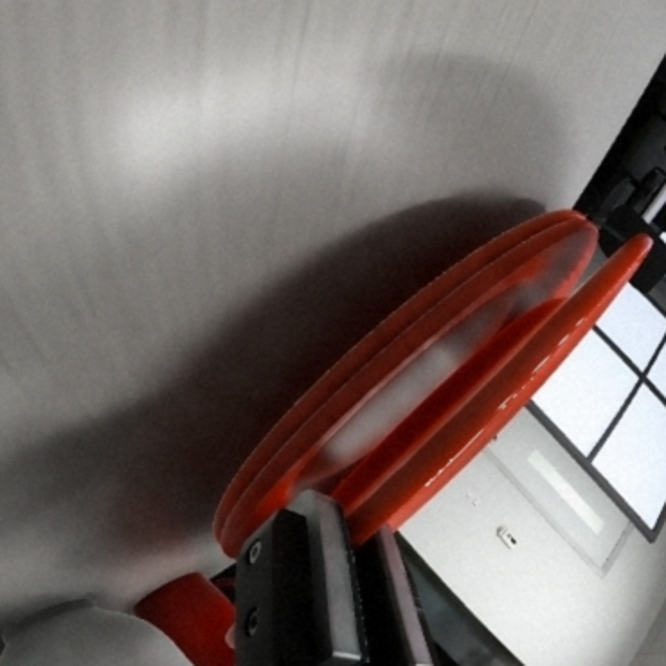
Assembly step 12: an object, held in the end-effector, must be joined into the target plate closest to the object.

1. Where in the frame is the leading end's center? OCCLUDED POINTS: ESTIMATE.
(432, 434)

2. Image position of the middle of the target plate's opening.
(432, 414)

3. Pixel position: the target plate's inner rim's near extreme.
(399, 368)

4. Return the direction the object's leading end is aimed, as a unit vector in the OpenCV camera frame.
[-0.67, -0.65, 0.34]

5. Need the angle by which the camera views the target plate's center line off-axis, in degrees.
83°

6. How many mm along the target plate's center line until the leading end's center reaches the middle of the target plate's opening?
10.8 mm

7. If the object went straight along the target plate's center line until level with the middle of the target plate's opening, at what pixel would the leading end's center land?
(418, 418)

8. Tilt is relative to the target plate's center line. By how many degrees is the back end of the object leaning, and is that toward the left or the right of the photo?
3°, toward the right.

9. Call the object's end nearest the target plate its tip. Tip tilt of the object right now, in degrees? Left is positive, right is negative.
+3°

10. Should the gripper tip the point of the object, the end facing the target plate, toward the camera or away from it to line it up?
Toward the camera

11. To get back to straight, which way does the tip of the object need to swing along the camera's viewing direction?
Toward the camera
